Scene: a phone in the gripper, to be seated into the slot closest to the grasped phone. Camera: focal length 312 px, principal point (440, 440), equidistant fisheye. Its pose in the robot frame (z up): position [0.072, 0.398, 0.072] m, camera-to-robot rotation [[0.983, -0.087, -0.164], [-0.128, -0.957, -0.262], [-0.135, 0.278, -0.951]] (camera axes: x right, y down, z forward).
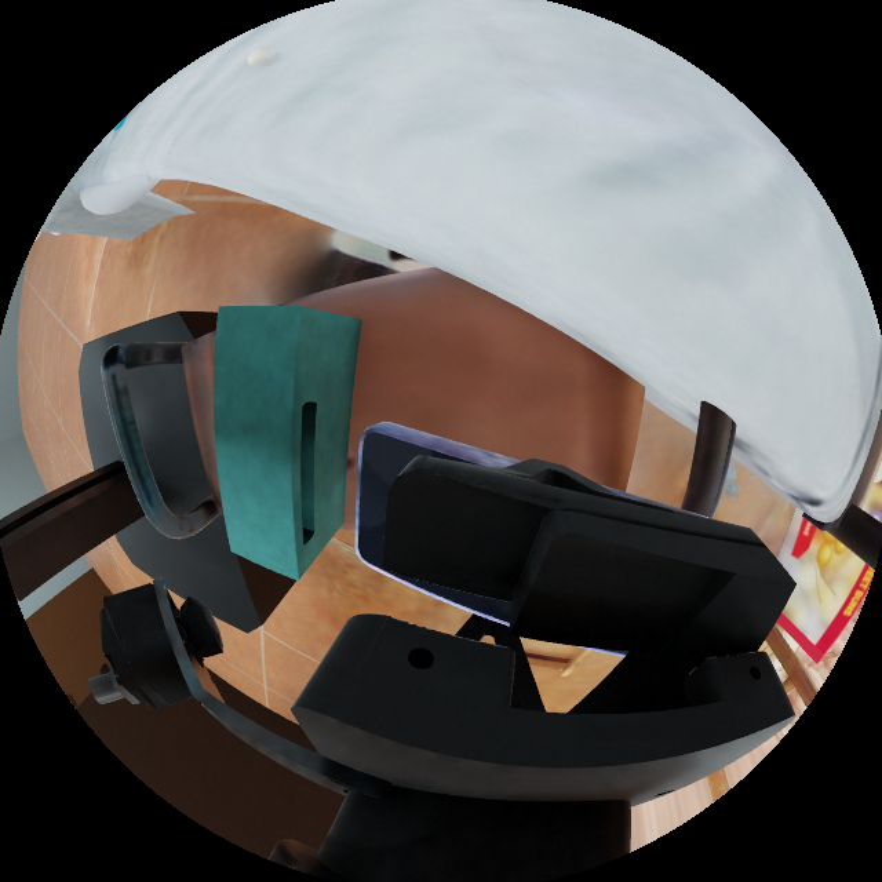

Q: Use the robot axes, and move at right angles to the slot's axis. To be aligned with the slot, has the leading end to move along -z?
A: No
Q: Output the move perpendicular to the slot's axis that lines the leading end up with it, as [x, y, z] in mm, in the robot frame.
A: [0.7, 2.1, 2.0]
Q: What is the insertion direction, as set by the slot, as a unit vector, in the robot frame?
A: [-0.96, 0.30, 0.00]
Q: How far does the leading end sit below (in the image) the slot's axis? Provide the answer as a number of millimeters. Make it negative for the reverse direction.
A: 0.9
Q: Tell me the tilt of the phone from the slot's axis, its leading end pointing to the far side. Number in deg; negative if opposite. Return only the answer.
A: 13
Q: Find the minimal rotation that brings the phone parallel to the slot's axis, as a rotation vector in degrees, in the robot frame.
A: [5, 15, 0]
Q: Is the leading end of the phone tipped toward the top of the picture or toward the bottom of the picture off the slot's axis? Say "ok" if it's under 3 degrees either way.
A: Up
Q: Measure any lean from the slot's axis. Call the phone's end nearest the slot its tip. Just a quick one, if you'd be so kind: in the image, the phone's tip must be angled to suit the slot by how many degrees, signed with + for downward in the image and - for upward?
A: +8°
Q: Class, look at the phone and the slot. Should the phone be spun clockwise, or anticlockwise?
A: clockwise
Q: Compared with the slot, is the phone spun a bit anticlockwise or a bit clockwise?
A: anticlockwise
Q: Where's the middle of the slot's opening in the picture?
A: (307, 478)
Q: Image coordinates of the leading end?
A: (361, 494)
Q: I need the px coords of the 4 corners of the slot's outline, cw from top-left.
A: (302, 403), (317, 399), (314, 534), (303, 546)
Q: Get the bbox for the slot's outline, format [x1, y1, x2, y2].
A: [302, 399, 317, 546]
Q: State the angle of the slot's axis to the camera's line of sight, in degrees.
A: 63
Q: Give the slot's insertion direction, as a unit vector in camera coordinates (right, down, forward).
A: [-0.98, -0.20, 0.08]
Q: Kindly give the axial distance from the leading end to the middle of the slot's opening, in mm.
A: 29.2
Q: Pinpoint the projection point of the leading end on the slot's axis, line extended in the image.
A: (360, 492)
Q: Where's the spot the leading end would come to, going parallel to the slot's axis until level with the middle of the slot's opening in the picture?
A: (309, 480)
